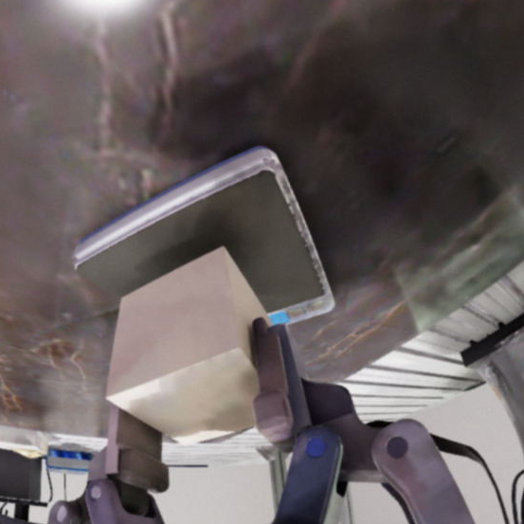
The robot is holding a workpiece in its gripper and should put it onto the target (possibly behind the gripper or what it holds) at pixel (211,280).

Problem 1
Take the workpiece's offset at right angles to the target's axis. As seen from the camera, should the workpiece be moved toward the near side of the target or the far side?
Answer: far
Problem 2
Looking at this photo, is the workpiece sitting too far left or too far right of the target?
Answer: It's sitting too far left.
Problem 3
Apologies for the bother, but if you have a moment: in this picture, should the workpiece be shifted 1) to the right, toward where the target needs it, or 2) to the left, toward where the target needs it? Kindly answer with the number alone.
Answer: 1
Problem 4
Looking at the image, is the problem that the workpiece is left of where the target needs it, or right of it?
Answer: It's left of it.
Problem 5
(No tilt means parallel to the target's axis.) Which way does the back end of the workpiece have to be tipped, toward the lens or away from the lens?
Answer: Away from the lens
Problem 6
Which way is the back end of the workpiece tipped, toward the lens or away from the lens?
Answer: Toward the lens
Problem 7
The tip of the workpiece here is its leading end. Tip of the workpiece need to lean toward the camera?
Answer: Yes
